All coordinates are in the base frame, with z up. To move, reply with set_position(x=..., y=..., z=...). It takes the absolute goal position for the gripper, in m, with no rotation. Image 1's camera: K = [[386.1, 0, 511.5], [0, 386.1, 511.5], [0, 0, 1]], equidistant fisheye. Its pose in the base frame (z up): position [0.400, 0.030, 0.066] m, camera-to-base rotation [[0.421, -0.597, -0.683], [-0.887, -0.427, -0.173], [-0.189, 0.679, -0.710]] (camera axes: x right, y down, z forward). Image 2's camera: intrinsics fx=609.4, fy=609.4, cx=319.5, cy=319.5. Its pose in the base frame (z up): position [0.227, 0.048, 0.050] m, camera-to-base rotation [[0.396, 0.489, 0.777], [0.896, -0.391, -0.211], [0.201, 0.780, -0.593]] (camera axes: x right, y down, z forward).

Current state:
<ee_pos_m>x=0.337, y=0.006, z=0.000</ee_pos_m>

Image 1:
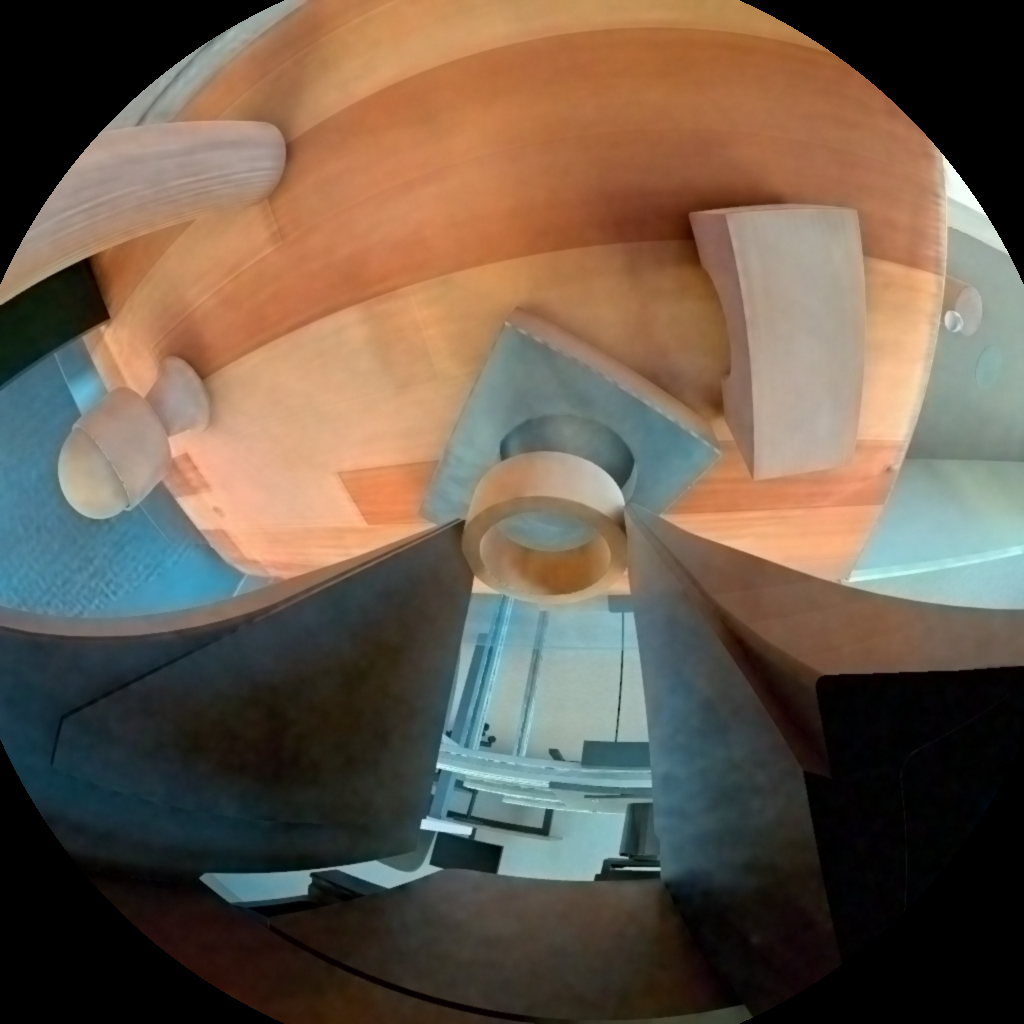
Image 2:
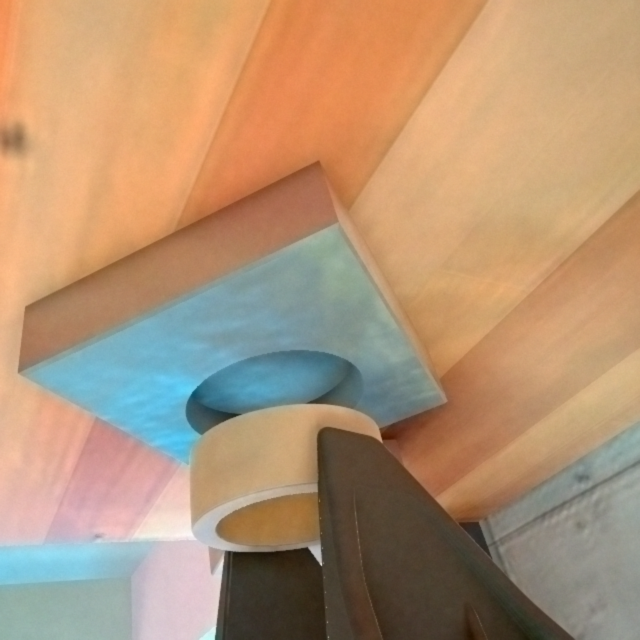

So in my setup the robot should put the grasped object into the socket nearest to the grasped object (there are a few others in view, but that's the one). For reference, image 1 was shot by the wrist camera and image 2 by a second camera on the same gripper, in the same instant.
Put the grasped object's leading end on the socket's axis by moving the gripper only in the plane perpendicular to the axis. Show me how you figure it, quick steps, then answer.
Now at x=0.337, y=0.006, z=0.000
Move by x=0.003, y=-0.001, z=0.000
x: 0.337 + 0.003 = 0.340
y: 0.006 - 0.001 = 0.005
z: 0.000 + 0.000 = 0.000
So: set_position(x=0.340, y=0.005, z=0.000)
